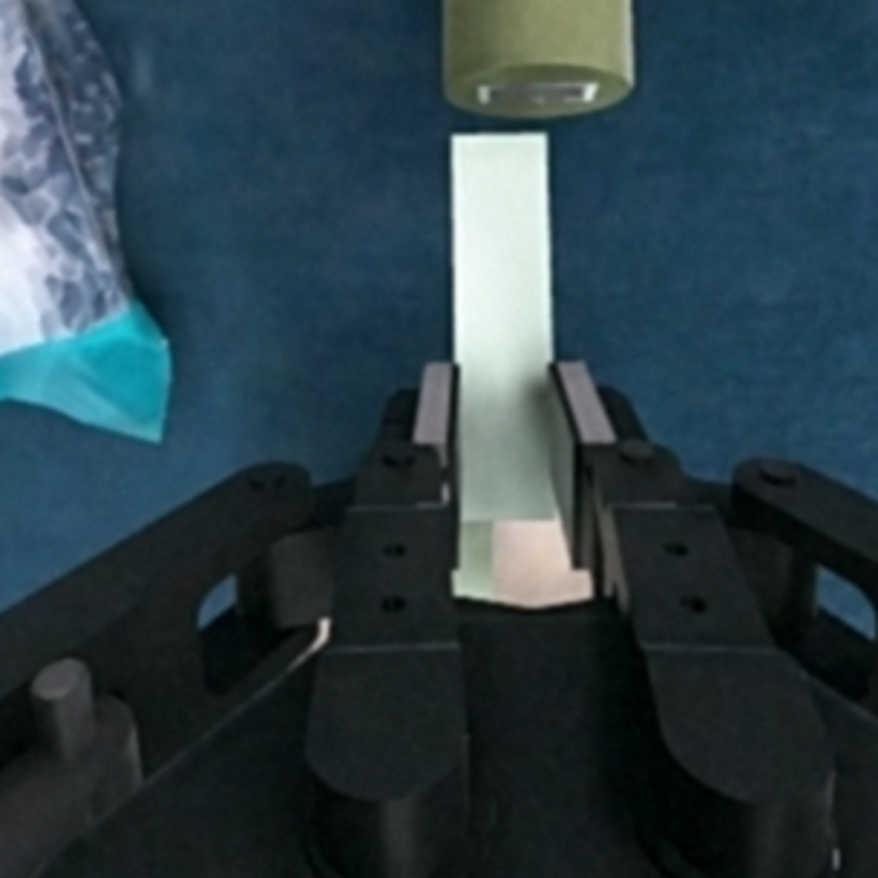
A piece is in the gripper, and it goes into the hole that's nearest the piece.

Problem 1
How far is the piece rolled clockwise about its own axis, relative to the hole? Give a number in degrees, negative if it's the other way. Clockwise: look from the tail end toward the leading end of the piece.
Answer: 3
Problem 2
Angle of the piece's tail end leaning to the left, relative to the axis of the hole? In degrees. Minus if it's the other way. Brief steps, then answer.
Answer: Leading end at (498, 139)
50 mm back along its center line: (503, 383)
If it were straight, that would be at (499, 383)
The difference has a component of 3.8 px to the right
At about 4.99 px/mm, that's 3.8 / 4.99 = 0.8 mm
Its tail end leans asin(0.8 / 50) = 1° that way, so its leading end points to the left
Answer: -1
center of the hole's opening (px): (536, 93)
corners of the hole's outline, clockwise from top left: (488, 87), (588, 85), (583, 99), (488, 100)
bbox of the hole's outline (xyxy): [488, 85, 588, 100]
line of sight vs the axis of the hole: 73°
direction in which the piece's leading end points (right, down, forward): [-0.01, -0.99, 0.11]
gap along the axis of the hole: 10.3 mm
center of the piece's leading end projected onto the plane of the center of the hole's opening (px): (497, 90)
